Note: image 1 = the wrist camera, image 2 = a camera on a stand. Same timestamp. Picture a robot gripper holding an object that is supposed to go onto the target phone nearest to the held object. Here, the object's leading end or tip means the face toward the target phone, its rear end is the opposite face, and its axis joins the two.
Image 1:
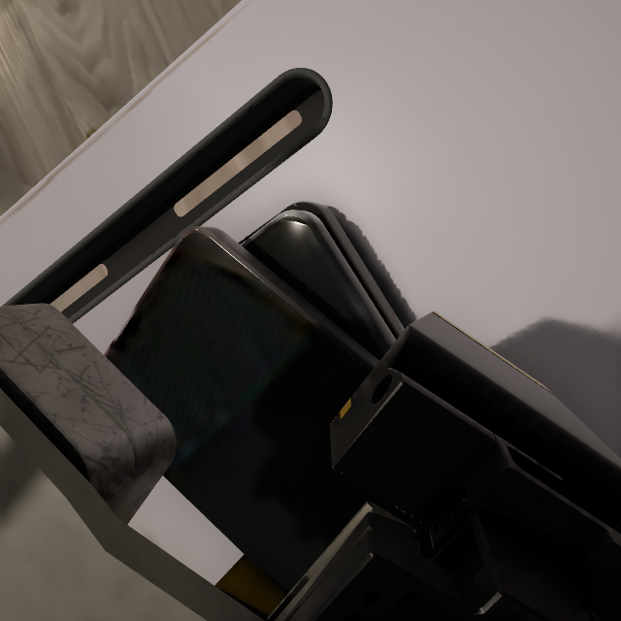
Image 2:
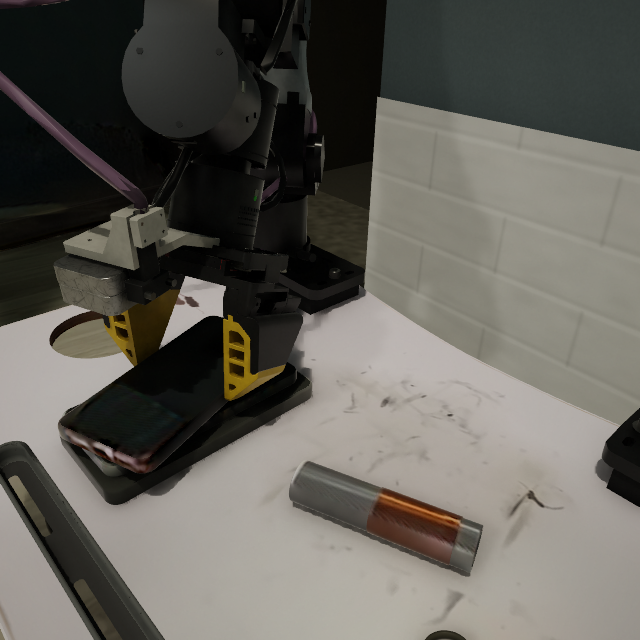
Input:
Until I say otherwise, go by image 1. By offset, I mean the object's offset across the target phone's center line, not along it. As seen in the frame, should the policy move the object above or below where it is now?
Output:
Below
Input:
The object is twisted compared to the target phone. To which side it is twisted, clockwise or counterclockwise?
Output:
Counterclockwise
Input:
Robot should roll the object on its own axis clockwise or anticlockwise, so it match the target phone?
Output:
clockwise
